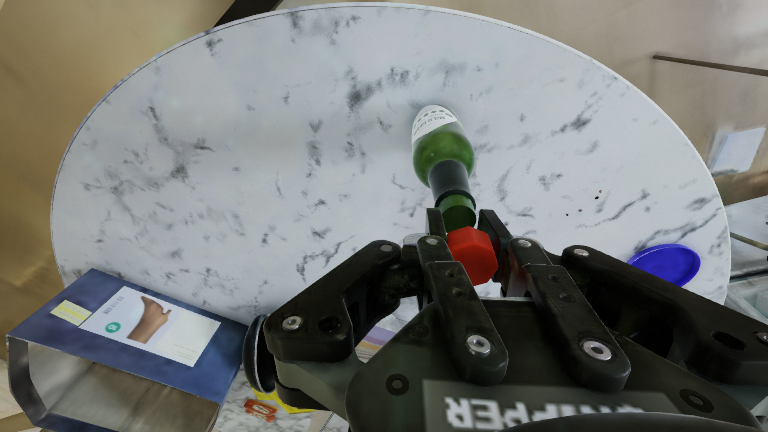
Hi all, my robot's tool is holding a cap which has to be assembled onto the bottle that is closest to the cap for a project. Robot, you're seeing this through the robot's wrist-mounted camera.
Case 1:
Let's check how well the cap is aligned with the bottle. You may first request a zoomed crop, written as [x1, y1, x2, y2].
[410, 180, 520, 290]
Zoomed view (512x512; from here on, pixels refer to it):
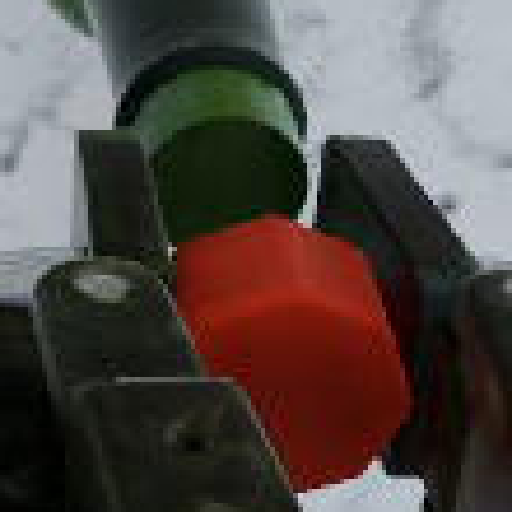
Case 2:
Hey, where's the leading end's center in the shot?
[258, 320]
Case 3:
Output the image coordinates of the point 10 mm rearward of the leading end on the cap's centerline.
[276, 377]
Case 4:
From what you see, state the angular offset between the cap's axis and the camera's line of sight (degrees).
34.4
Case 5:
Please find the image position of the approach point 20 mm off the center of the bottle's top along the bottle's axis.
[248, 294]
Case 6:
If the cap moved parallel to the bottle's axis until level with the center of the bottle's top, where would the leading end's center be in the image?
[222, 175]
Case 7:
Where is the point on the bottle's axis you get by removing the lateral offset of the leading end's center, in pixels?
[259, 336]
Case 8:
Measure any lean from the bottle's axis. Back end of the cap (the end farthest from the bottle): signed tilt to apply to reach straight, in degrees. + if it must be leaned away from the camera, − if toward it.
5.5°
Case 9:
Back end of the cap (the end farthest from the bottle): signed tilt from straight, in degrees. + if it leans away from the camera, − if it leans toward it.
-5.5°
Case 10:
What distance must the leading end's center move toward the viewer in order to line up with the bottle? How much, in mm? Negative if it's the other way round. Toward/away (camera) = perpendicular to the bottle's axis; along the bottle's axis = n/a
-2.1
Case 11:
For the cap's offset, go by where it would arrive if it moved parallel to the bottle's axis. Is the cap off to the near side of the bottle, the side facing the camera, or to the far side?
near
